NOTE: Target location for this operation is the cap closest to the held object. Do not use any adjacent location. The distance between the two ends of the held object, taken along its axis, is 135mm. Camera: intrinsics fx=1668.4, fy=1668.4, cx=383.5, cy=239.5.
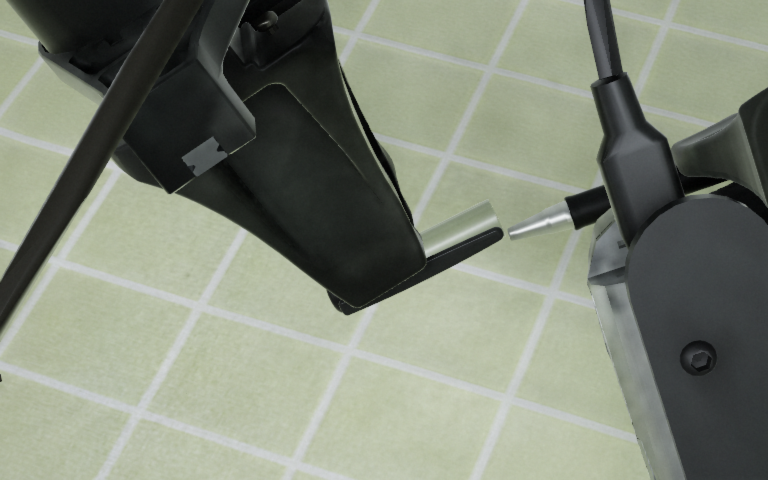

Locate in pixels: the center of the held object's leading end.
[508, 235]
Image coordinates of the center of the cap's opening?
[497, 217]
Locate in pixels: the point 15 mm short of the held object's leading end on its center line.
[568, 214]
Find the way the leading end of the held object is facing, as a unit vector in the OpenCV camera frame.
[-0.95, 0.32, 0.05]
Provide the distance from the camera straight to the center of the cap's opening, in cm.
39.5 cm
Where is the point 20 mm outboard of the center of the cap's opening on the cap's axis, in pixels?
[573, 179]
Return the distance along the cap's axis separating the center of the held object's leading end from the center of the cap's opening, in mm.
0.5 mm
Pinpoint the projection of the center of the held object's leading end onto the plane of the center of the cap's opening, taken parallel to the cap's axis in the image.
[506, 235]
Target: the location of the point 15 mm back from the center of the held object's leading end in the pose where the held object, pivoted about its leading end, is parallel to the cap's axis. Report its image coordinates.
[565, 207]
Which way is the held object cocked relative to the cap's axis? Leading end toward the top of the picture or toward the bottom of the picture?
Up
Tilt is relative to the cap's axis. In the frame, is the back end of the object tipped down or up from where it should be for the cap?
down
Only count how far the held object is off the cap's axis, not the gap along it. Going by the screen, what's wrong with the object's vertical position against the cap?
It's low
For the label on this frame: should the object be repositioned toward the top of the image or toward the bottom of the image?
Top
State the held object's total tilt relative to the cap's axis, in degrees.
7.7°
